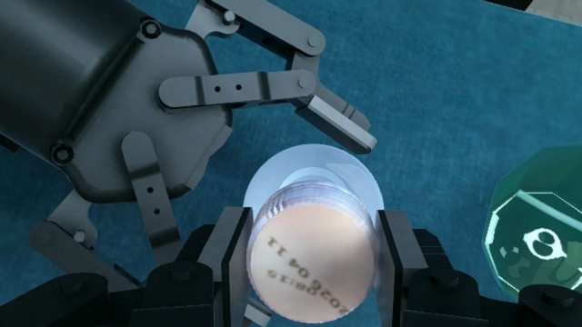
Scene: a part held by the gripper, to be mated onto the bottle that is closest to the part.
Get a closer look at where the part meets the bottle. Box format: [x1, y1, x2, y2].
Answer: [200, 67, 460, 327]
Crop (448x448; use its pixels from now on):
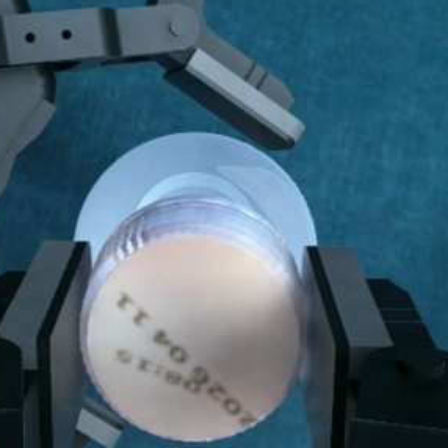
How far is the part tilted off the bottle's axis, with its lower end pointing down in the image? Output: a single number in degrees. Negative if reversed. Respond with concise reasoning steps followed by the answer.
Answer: Lower end at [195, 298]
10 mm back along its center line: [194, 318]
If it were straight, that would be at [196, 292]
The difference has a component of 25.9 px down in the image
At about 6.93 px/mm, that's 25.9 / 6.93 = 3.7 mm
Its top leans asin(3.7 / 10) = 22° that way, so its lower end points up in the image
Final answer: -22
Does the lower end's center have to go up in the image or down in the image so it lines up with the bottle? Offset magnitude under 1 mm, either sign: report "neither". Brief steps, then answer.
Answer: Lower end at [195, 298], bottle at [194, 234]
Gap along the axis ≈ 38.4 mm
Pushed straight on, it lands at [192, 315]
Its miss has a component of 81.2 px down in the image
Scale that way ≈ 5.15 px/mm
Offset = 81.2 / 5.15 = 15.8 mm
Final answer: Up
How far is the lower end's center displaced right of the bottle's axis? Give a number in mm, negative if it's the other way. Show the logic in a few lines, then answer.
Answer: Lower end at [195, 298], bottle at [194, 234]
Gap along the axis ≈ 38.4 mm
Pushed straight on, it lands at [192, 315]
Its miss has a component of 2.7 px left
Scale that way ≈ 5.15 px/mm
Offset = 2.7 / 5.15 = 0.5 mm
Final answer: -0.5
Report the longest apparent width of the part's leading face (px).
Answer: 212
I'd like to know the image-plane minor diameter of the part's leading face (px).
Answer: 203
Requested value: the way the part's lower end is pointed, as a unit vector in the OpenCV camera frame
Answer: [0.05, -0.16, 0.99]
